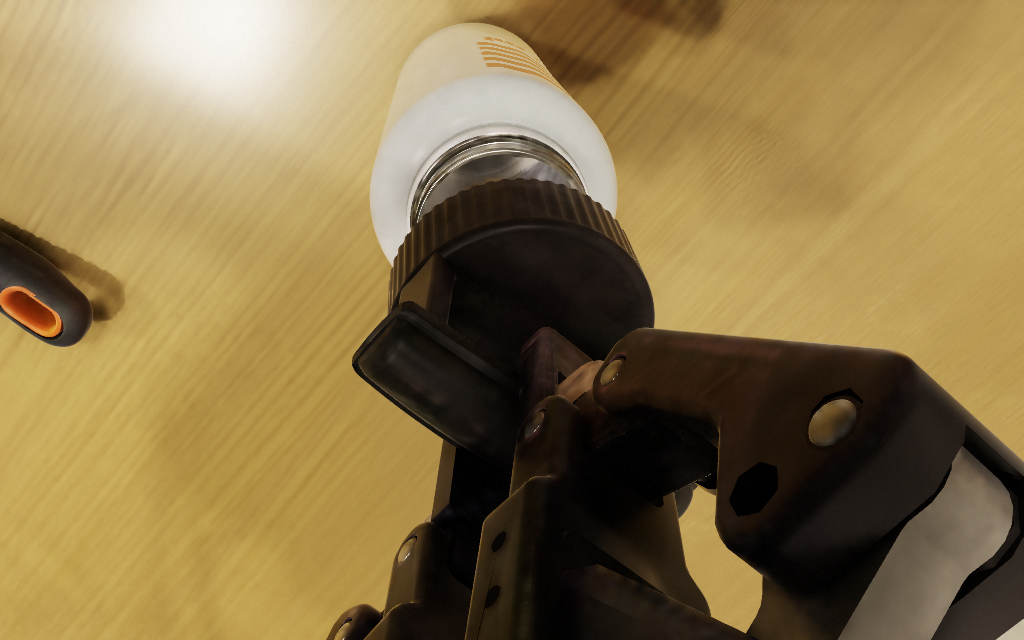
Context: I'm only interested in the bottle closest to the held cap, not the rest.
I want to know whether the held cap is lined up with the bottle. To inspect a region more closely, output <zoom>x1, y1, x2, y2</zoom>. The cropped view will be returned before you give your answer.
<zoom>260, 10, 720, 470</zoom>
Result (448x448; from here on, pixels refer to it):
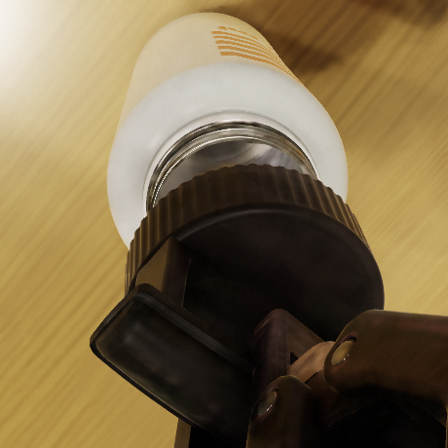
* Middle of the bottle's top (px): (237, 222)
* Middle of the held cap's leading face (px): (246, 272)
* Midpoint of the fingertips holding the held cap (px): (258, 381)
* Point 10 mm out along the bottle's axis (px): (239, 233)
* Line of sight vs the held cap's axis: 35°
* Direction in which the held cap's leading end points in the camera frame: [-0.11, -0.59, 0.80]
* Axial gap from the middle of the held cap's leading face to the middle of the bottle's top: 41 mm
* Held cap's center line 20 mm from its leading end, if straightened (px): (253, 302)
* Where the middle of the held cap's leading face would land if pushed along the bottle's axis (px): (236, 222)
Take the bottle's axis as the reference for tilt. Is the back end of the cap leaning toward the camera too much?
No
